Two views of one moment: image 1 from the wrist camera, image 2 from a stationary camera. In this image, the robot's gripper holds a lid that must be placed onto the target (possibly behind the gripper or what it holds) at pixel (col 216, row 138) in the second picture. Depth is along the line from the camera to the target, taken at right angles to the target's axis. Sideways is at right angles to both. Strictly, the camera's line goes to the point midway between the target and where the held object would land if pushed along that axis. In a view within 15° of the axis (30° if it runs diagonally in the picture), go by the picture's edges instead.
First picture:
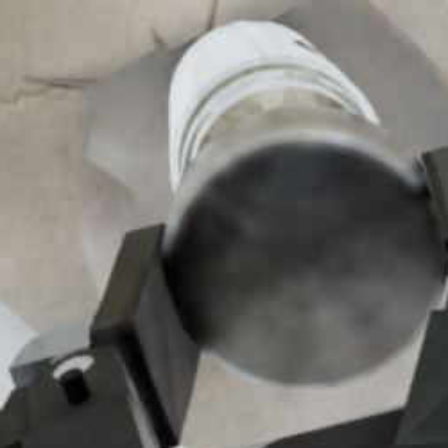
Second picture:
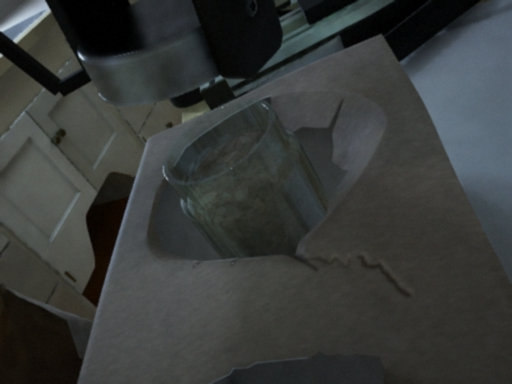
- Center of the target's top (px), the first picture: (287, 180)
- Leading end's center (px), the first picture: (305, 233)
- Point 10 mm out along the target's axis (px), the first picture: (292, 193)
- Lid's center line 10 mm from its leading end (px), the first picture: (305, 259)
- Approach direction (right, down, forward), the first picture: [-0.15, -0.20, 0.97]
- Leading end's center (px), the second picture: (175, 61)
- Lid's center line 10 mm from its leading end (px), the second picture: (160, 26)
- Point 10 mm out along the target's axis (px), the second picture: (199, 113)
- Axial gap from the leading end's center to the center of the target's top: 26.0 mm
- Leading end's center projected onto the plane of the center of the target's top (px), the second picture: (222, 132)
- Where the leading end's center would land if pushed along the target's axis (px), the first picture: (289, 194)

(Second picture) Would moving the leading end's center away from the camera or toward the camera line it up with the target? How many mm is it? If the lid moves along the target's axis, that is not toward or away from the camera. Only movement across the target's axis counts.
Toward, 1.4 mm

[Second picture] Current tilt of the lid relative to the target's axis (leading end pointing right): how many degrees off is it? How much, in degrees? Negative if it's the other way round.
-9.3

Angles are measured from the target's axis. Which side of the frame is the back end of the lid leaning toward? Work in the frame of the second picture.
Right

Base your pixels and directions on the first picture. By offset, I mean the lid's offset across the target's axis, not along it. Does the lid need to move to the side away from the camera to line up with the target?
No

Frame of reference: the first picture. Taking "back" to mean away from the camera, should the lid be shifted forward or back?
forward
